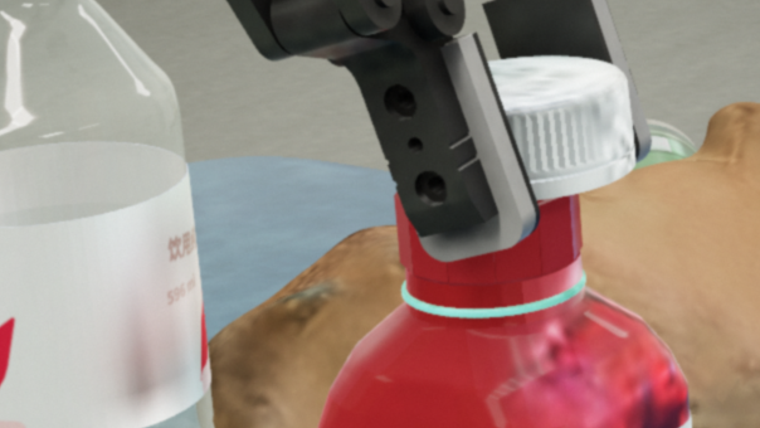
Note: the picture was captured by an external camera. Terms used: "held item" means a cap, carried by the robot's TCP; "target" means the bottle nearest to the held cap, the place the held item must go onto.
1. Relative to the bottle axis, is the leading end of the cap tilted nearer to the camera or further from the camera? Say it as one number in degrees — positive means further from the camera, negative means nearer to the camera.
0
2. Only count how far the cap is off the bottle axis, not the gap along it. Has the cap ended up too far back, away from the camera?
No
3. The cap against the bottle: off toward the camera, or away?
toward the camera
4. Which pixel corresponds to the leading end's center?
(526, 170)
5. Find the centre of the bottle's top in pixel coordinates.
(486, 187)
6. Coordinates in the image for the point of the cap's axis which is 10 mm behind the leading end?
(521, 117)
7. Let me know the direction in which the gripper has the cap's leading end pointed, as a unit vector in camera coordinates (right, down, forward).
[0.10, 0.95, 0.30]
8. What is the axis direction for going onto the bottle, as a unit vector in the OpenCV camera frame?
[0.08, 0.95, 0.31]
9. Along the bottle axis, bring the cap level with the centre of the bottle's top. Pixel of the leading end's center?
(529, 199)
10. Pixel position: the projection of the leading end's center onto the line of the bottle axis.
(483, 158)
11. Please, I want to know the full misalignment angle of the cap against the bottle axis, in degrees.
1 degree
